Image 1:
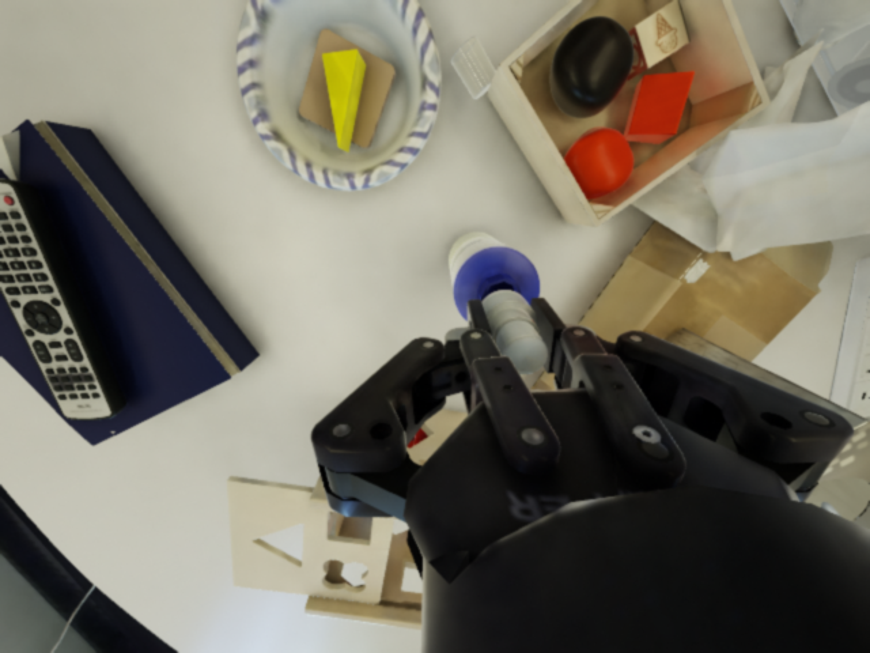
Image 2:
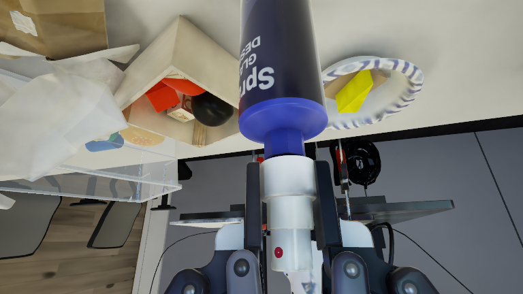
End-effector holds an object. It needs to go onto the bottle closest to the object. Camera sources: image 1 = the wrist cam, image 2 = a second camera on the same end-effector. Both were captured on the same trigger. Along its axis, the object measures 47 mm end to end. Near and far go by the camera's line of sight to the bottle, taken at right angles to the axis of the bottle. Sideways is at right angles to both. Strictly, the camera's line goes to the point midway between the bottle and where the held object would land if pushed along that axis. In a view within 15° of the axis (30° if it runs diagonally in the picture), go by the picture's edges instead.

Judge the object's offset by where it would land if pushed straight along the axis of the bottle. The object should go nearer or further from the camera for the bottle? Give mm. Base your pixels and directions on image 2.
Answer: Further, 6.9 mm.
